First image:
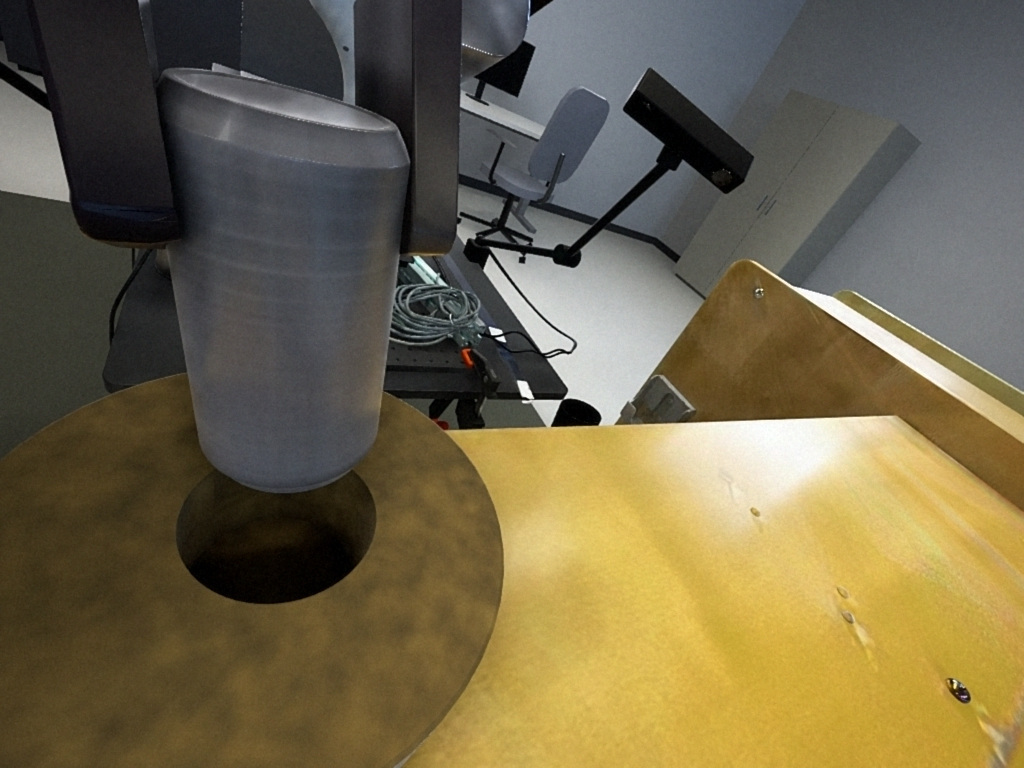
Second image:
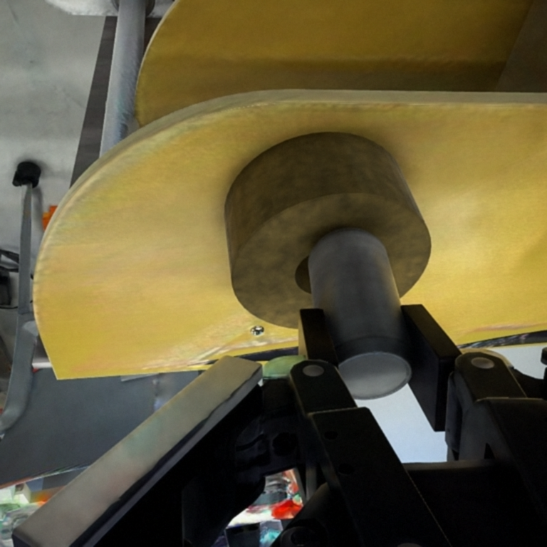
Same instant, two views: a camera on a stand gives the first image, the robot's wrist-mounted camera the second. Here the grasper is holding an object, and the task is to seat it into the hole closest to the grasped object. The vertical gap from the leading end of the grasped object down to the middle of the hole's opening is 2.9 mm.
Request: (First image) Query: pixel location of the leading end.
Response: [295, 441]
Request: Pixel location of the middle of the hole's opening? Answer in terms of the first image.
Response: [286, 515]
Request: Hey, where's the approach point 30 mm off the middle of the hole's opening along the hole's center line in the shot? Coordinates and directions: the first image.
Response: [312, 375]
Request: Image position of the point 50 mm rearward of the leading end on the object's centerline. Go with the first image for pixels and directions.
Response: [292, 135]
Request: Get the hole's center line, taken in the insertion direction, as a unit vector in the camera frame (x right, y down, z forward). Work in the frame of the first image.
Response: [-0.38, 0.75, 0.55]
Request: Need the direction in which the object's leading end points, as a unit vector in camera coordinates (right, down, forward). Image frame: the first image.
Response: [-0.26, 0.80, 0.54]
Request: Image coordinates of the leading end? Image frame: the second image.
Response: [345, 253]
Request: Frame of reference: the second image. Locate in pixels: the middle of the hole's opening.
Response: [332, 271]
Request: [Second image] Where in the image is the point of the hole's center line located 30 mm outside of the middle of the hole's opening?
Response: [349, 336]
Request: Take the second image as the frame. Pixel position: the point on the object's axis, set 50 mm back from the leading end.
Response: [368, 366]
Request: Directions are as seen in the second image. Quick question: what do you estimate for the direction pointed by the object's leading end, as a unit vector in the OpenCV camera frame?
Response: [-0.04, -0.69, 0.72]
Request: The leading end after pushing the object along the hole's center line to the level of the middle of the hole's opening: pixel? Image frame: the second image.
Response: [343, 247]
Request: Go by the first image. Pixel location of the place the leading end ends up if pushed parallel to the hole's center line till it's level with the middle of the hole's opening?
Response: [293, 452]
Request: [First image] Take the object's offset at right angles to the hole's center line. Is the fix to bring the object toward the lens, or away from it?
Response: Toward the lens, 13.3 mm.
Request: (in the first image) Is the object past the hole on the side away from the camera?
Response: Yes
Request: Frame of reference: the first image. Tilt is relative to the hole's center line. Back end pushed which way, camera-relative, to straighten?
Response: Toward the camera.
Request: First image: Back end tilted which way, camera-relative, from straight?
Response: Away from the camera.
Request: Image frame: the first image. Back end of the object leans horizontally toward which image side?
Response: Left
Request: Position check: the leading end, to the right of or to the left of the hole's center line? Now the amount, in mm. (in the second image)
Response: right, 6.7 mm
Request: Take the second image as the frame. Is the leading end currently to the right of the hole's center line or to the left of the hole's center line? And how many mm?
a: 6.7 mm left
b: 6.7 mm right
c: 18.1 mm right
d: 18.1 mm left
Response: b
